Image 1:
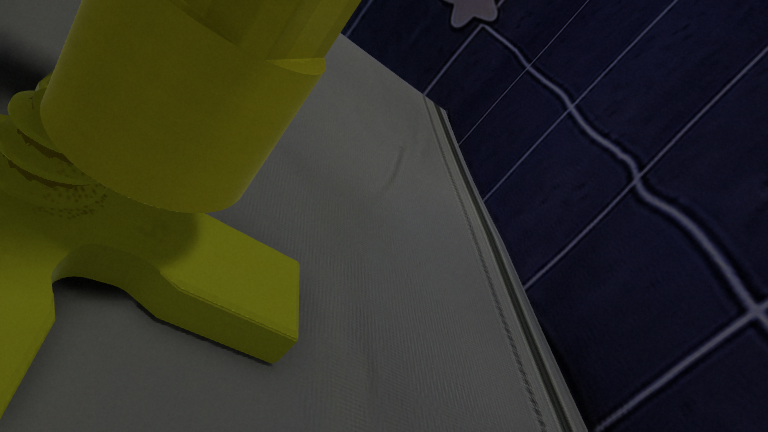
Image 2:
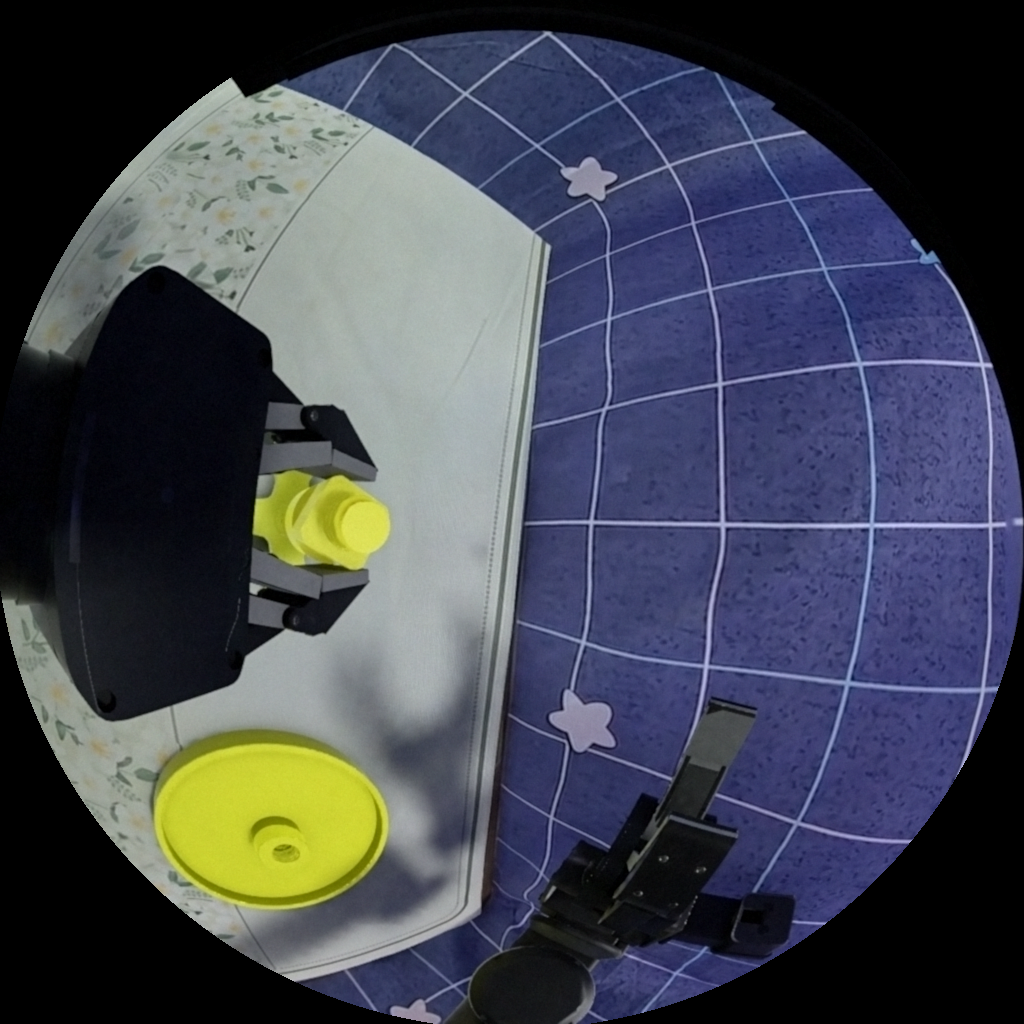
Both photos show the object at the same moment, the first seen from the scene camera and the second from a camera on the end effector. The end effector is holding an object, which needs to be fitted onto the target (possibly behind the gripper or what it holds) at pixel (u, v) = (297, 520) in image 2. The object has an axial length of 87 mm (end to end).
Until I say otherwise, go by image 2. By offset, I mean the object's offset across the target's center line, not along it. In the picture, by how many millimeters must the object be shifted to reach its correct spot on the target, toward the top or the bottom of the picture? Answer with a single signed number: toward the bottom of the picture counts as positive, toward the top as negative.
-0.7 mm
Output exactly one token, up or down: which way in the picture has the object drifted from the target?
down
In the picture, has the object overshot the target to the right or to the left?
It has overshot to the right.
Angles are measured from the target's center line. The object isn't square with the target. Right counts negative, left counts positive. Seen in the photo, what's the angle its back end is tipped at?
3.5°
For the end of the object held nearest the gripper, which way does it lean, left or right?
left
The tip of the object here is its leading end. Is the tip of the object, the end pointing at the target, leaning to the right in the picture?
Yes
